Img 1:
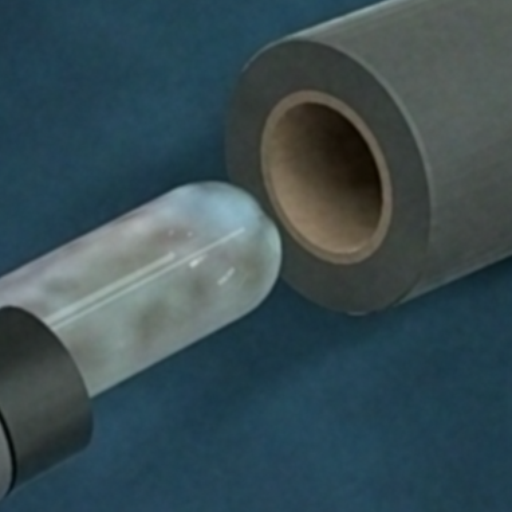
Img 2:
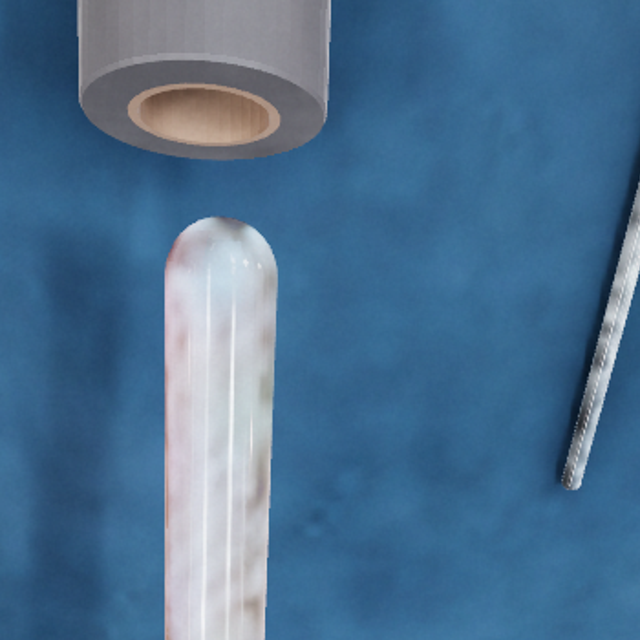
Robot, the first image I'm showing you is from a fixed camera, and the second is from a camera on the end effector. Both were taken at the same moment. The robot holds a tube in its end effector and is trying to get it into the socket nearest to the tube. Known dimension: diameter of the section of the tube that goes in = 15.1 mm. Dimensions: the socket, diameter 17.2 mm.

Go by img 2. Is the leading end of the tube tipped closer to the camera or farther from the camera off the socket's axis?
Closer
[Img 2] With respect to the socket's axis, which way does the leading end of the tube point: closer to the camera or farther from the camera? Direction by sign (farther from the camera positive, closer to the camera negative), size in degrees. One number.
-9
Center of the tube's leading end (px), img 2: (222, 216)
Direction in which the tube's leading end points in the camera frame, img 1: [0.69, -0.39, 0.60]
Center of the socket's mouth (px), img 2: (204, 117)
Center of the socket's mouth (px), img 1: (325, 177)
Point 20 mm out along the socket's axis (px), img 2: (202, 275)
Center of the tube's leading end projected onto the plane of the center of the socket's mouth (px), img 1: (340, 193)
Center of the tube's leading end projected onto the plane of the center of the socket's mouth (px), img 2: (224, 119)
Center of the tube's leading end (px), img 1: (262, 224)
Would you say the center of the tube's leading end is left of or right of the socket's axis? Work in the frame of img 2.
Right
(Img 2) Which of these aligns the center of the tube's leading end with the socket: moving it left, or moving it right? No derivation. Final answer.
Left
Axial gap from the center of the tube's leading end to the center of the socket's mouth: 12.3 mm
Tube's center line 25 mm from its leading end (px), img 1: (84, 317)
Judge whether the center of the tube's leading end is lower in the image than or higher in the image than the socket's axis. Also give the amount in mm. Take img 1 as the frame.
Lower, 2.2 mm
